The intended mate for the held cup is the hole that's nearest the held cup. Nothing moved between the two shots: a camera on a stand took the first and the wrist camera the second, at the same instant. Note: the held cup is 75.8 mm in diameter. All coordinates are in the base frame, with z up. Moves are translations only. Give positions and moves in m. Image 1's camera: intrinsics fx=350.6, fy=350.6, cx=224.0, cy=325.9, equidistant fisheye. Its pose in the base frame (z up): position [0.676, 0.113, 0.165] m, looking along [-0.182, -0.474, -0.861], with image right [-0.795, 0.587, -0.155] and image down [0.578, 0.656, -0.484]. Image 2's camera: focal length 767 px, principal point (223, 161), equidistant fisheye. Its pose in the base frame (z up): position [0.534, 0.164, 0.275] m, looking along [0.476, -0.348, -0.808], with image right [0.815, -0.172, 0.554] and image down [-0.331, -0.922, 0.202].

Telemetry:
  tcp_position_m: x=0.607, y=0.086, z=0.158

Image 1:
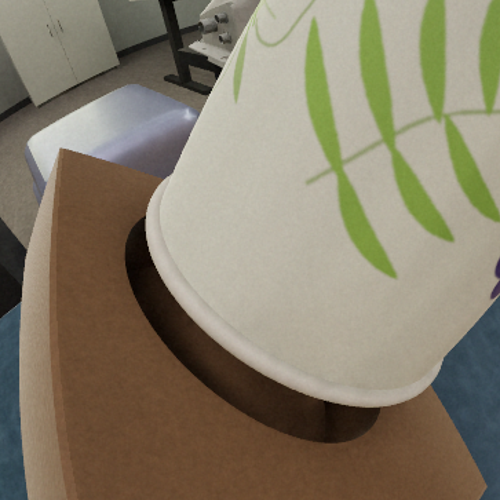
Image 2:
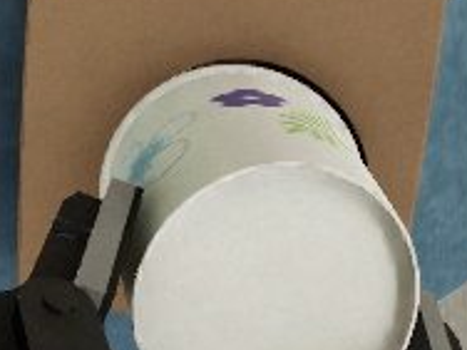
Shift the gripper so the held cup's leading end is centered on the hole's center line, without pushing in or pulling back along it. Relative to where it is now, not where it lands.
x=0.000, y=0.000, z=0.000
